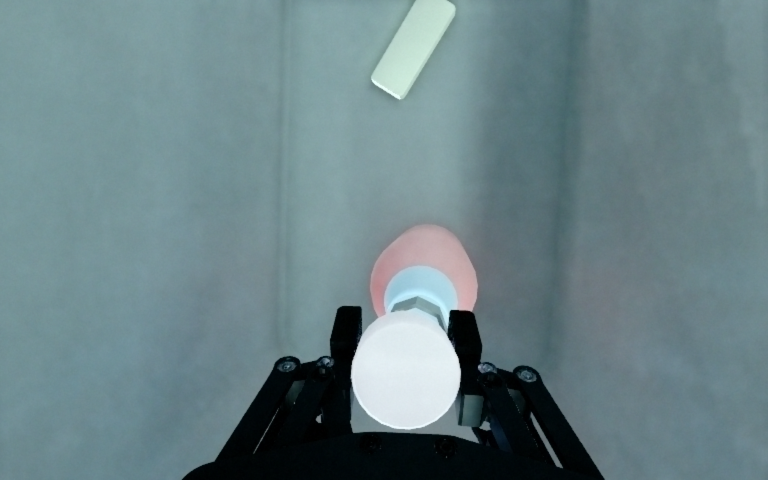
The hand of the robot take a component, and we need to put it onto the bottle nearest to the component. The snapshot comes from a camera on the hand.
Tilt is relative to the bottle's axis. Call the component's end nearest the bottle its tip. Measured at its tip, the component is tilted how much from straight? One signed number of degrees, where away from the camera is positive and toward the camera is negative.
+6°
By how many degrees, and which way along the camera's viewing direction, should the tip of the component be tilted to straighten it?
6° toward the camera
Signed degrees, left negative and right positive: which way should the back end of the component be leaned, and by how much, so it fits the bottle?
-4°
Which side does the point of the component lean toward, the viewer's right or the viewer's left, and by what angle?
The viewer's left, 4°
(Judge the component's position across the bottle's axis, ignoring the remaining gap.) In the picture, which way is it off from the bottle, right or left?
left
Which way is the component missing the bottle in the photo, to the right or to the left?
It's missing it to the left.
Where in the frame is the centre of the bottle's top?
[414, 337]
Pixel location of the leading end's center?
[404, 359]
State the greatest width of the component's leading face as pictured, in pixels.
98 px
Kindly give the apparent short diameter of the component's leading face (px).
96 px
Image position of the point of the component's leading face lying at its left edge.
[356, 349]
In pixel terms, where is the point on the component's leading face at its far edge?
[395, 407]
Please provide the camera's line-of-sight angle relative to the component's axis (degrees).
15°
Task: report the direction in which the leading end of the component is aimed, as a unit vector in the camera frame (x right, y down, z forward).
[0.03, 0.01, 1.00]
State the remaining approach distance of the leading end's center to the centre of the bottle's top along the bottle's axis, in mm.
23.6 mm
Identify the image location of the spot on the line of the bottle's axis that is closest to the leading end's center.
[409, 360]
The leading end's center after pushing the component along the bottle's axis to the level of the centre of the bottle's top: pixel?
[409, 335]
